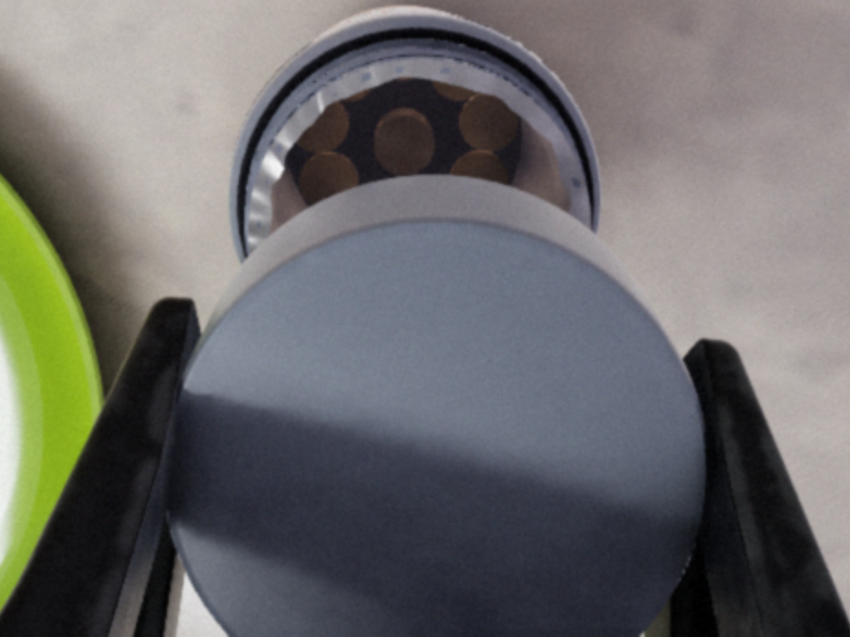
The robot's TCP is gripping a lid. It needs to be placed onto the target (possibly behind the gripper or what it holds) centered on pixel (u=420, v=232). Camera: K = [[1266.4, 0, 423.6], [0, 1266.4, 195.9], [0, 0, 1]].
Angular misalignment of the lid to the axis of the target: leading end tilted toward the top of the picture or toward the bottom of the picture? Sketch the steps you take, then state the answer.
Leading end at (432, 409)
10 mm back along its center line: (434, 449)
If it were straight, that would be at (437, 443)
The difference has a component of 6.0 px toward the bottom of the picture
At about 10.1 px/mm, that's 6.0 / 10.1 = 0.6 mm
Its tail end leans asin(0.6 / 10) = 3° that way, so its leading end points toward the top of the picture
Answer: up

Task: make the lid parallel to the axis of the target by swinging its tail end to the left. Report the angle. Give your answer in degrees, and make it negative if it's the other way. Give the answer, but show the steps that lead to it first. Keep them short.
Leading end at (432, 409)
10 mm back along its center line: (434, 449)
If it were straight, that would be at (437, 443)
The difference has a component of 2.6 px to the left
At about 10.55 px/mm, that's 2.6 / 10.55 = 0.2 mm
Its tail end leans asin(0.2 / 10) = 1° that way, so its leading end points to the right
Answer: -1

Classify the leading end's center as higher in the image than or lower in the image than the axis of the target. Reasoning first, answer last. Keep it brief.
Leading end at (432, 409), target at (420, 232)
Gap along the axis ≈ 21.9 mm
Pushed straight on, it lands at (425, 349)
Its miss has a component of 117.8 px toward the bottom of the picture
Scale that way ≈ 8.23 px/mm
Offset = 117.8 / 8.23 = 14.3 mm
Answer: lower
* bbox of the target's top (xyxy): [245, 59, 593, 399]
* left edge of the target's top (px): (245, 233)
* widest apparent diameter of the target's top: 348 px
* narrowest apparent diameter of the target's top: 336 px
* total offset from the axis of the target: 14.3 mm
